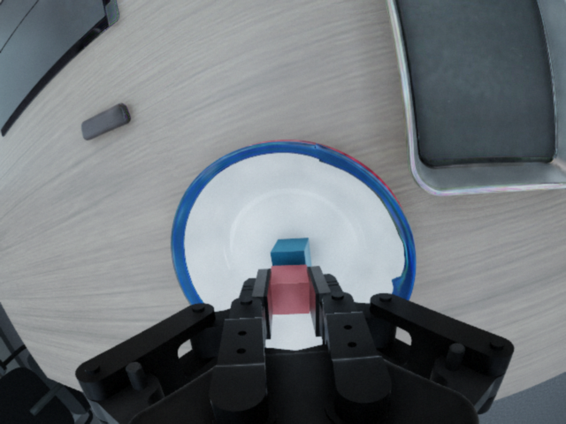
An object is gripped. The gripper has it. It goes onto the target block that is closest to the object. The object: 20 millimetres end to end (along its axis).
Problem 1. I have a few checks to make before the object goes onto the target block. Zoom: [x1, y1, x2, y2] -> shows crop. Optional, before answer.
[230, 240, 330, 340]
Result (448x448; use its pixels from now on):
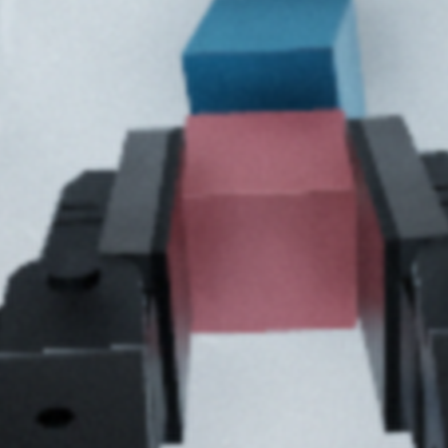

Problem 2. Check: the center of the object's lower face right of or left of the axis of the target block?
right

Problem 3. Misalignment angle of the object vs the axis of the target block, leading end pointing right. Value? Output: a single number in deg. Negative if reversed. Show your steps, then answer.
Leading end at (266, 178)
20 mm back along its center line: (271, 264)
If it were straight, that would be at (234, 264)
The difference has a component of 34.0 px right
At about 8.63 px/mm, that's 34.0 / 8.63 = 3.9 mm
Its tail end leans asin(3.9 / 20) = 11° that way, so its leading end points left
Final answer: -11

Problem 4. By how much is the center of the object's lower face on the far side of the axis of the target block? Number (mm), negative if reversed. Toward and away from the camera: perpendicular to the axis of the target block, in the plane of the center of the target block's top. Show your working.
Leading end at (266, 178), target block at (264, 121)
Gap along the axis ≈ 4.1 mm
Pushed straight on, it lands at (272, 162)
Its miss has a component of 36.1 px farther from the camera
Scale that way ≈ 6.5 px/mm
Offset = 36.1 / 6.5 = 5.6 mm
Final answer: 5.6

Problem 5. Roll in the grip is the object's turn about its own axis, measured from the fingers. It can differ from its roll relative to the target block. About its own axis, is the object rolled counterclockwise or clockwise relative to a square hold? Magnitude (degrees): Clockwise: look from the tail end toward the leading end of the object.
1° clockwise

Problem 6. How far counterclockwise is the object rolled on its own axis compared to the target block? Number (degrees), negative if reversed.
-6

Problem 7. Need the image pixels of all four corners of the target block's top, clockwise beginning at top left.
(177, 53), (333, 46), (350, 186), (201, 189)

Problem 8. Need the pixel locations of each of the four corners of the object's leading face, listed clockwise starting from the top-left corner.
(184, 113), (345, 107), (345, 239), (192, 244)

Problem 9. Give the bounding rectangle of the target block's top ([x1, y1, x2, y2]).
[177, 46, 350, 189]

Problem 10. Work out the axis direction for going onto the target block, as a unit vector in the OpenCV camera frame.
[0.21, -0.30, 0.93]

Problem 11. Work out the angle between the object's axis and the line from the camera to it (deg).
30

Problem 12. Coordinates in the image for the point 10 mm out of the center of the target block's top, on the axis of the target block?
(249, 158)

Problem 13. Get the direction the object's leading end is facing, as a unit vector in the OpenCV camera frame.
[-0.01, -0.29, 0.96]

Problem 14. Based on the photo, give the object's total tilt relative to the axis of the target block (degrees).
12
